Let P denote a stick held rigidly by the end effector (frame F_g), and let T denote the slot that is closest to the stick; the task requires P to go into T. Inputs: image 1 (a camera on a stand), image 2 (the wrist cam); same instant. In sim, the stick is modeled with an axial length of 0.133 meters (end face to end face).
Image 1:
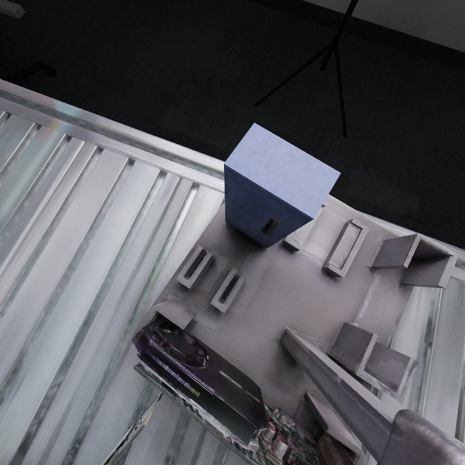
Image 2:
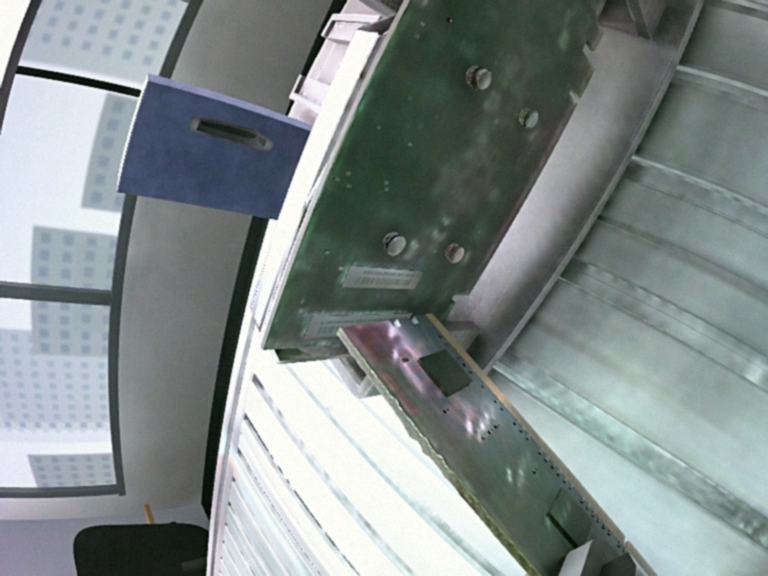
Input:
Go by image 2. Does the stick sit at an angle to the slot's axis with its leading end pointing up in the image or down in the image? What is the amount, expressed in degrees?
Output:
up, 10 deg

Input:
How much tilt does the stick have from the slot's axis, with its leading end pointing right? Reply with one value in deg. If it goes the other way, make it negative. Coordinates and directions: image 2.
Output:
-4

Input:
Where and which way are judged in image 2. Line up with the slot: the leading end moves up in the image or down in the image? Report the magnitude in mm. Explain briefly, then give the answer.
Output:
Leading end at (391, 321), slot at (233, 133)
Gap along the axis ≈ 130.1 mm
Pushed straight in, it lands at (236, 135)
Its miss has a component of 3.7 px down in the image
Scale that way ≈ 1.98 px/mm
Offset = 3.7 / 1.98 = 1.9 mm
So: up, 1.9 mm
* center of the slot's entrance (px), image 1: (269, 228)
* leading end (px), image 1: (157, 402)
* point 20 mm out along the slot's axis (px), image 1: (255, 251)
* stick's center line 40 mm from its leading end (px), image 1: (114, 454)
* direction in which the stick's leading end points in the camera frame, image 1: [0.64, -0.77, 0.02]
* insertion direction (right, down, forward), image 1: [0.55, -0.81, 0.19]
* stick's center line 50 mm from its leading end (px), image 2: (552, 513)
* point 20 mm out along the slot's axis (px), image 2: (243, 145)
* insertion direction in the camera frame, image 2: [-0.54, -0.59, 0.60]
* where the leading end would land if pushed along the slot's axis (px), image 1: (268, 228)

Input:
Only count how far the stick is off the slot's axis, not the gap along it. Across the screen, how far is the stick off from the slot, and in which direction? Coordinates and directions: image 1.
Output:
0.9 mm to the left

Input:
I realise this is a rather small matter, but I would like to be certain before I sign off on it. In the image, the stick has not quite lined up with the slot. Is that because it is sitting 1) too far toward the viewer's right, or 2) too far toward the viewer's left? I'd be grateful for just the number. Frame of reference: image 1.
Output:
2
